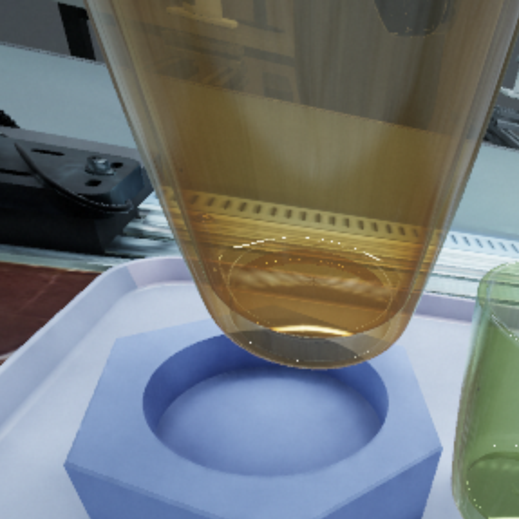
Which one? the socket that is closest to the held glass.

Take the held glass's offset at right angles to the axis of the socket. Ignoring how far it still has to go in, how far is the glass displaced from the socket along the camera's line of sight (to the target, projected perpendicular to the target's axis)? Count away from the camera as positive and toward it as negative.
+23.9 mm
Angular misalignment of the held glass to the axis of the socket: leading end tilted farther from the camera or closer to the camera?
Farther
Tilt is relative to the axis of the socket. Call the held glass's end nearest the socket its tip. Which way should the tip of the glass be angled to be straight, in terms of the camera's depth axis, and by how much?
Toward the camera, 8°
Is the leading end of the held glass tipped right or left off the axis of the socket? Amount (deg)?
Right, 1°
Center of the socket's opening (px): [275, 390]
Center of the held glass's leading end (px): [313, 308]
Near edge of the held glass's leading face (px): [316, 372]
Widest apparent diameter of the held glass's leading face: 191 px
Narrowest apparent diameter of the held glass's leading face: 113 px
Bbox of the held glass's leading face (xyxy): [213, 258, 403, 372]
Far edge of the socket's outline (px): [278, 330]
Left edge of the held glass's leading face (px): [213, 303]
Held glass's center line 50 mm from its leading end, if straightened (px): [318, 128]
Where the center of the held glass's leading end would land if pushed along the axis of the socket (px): [312, 348]
